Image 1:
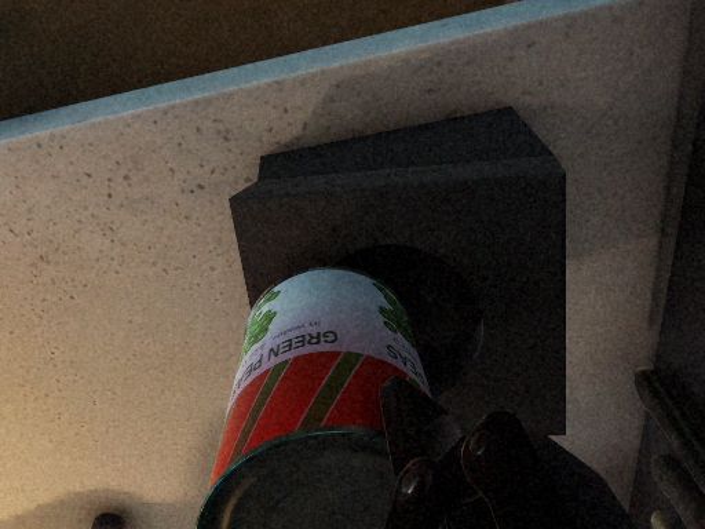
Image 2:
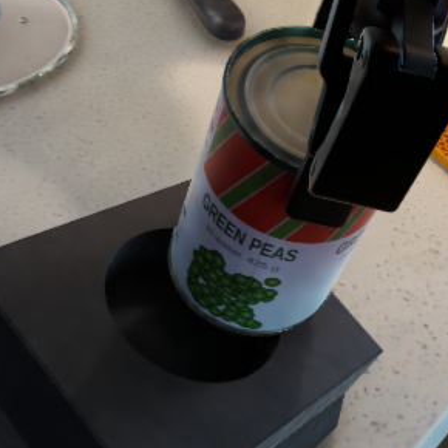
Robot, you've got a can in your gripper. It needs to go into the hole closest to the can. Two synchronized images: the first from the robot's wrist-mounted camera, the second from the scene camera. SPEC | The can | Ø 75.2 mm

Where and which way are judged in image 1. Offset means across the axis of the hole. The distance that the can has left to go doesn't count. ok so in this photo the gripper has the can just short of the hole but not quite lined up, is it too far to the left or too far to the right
too far to the left
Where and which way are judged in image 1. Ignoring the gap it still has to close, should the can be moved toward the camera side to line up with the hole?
Yes
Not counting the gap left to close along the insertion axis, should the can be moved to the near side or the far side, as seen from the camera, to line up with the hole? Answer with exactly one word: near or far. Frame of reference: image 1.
near
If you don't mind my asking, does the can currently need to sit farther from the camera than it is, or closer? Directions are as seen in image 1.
closer
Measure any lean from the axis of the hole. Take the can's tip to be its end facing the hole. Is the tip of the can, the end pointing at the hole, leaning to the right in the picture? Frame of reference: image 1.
No
